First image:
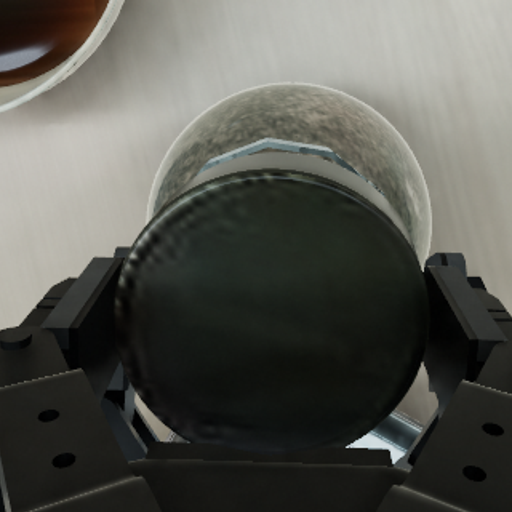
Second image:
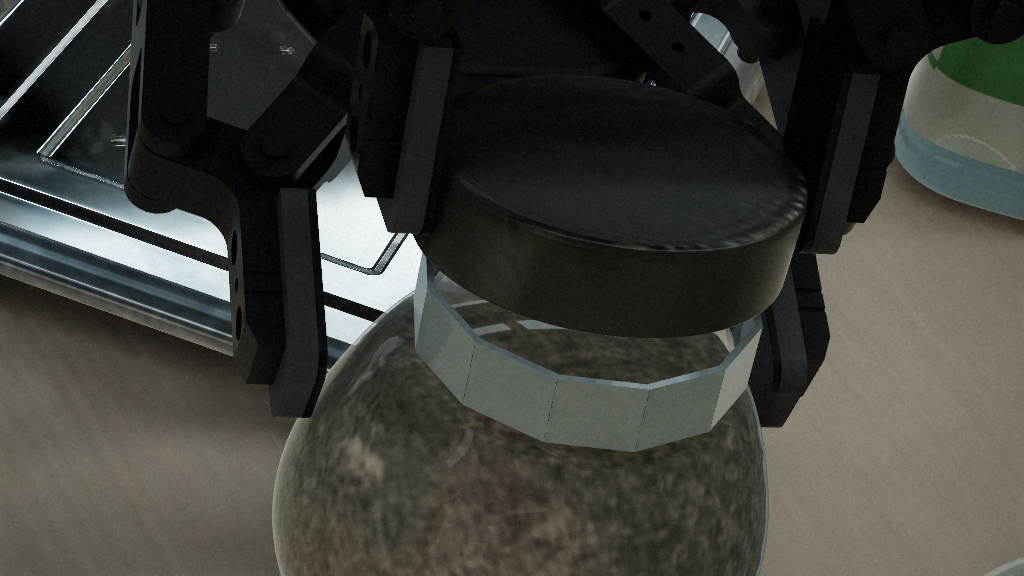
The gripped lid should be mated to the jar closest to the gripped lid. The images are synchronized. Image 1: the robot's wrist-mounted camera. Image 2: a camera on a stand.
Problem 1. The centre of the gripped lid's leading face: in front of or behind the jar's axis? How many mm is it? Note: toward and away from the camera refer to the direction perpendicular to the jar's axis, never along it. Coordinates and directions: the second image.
4 mm behind
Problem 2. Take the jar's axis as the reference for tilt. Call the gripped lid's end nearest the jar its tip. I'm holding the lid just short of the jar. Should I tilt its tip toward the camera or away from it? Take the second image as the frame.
Away from the camera.
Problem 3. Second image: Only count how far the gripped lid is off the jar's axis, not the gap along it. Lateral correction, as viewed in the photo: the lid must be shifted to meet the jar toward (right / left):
Right
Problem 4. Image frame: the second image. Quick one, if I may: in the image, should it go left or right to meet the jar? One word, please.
right
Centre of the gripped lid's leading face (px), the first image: (277, 291)
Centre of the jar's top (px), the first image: (279, 268)
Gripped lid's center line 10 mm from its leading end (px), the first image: (277, 310)
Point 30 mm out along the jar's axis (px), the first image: (281, 306)
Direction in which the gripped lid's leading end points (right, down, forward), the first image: [0.01, -0.20, 0.98]
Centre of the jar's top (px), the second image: (594, 279)
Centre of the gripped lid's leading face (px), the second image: (597, 243)
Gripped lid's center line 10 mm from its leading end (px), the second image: (606, 193)
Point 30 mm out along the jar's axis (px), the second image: (626, 140)
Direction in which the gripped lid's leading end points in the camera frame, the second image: [-0.16, 0.87, 0.47]
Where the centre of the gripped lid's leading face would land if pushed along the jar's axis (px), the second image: (592, 264)
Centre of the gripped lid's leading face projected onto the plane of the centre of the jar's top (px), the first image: (277, 285)
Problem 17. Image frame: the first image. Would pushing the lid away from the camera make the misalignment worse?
Yes
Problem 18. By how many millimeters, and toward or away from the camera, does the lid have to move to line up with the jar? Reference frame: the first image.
4 mm toward the camera.
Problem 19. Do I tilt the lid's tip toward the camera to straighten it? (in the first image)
No.
